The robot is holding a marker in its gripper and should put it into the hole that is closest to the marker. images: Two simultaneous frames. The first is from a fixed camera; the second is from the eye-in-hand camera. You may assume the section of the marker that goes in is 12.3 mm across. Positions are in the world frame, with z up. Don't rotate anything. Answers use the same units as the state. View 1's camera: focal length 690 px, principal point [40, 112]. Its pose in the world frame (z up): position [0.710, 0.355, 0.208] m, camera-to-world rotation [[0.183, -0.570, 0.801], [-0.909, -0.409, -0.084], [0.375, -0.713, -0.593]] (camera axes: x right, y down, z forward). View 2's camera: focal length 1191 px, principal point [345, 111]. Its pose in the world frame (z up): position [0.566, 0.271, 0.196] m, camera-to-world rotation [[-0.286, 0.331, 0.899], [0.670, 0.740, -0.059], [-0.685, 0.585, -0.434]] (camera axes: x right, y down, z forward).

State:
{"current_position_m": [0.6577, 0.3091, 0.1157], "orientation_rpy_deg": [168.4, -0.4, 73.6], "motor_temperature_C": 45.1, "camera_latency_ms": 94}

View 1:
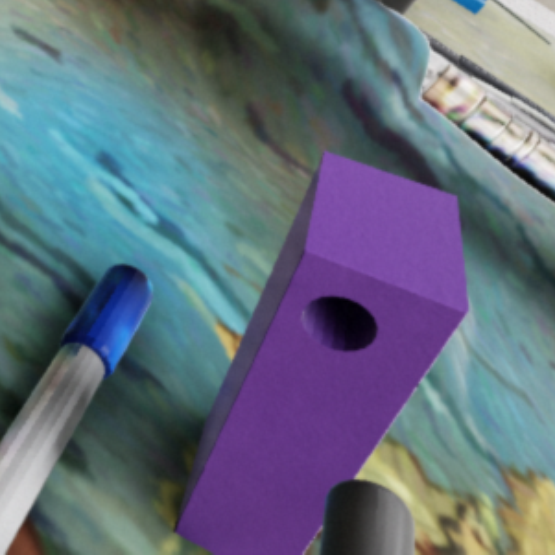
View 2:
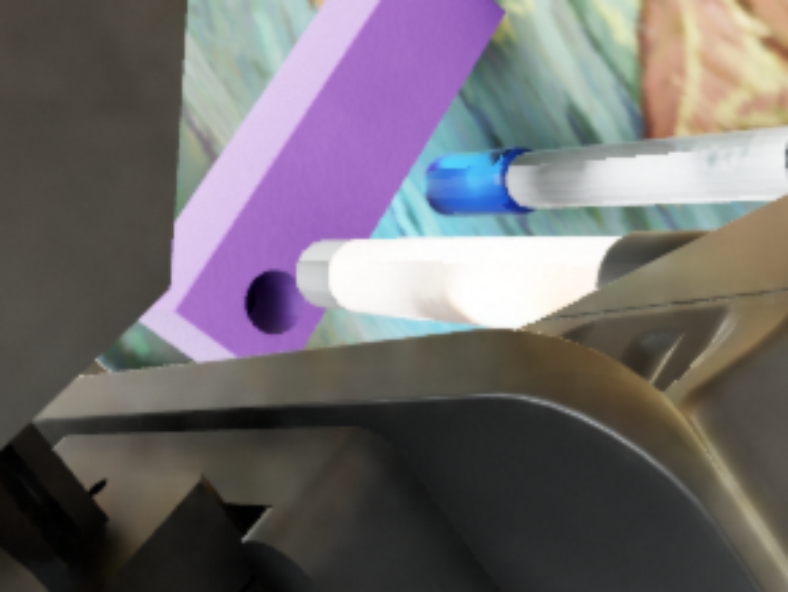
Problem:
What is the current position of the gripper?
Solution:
[0.6577, 0.3091, 0.1157]

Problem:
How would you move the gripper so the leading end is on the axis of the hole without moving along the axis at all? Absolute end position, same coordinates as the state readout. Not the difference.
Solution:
[0.6598, 0.3167, 0.1154]
